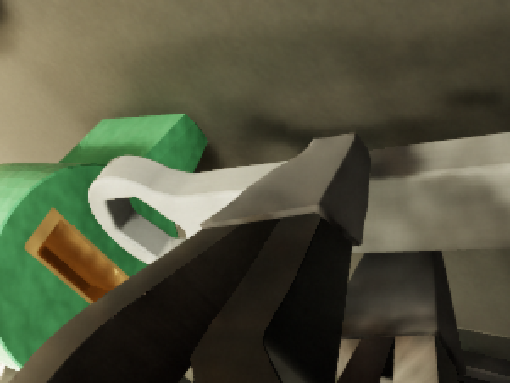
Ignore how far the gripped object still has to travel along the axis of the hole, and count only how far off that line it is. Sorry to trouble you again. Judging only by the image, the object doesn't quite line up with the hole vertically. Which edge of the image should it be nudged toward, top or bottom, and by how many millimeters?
Bottom, 16.6 mm
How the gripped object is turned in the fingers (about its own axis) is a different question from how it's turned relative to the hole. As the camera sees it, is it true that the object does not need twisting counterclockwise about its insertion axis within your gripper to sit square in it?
No
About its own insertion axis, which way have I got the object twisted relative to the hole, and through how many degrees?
Clockwise, through 4.8 degrees.
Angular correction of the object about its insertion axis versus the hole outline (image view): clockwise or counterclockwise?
counterclockwise
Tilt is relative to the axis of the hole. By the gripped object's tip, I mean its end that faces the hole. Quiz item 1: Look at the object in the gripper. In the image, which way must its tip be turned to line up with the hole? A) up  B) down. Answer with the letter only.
A
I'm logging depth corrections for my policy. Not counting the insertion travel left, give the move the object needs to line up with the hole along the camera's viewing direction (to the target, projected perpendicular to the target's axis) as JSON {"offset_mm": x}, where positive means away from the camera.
{"offset_mm": 3.9}
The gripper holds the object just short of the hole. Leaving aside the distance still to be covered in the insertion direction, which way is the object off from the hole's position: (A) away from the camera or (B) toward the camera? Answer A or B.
B
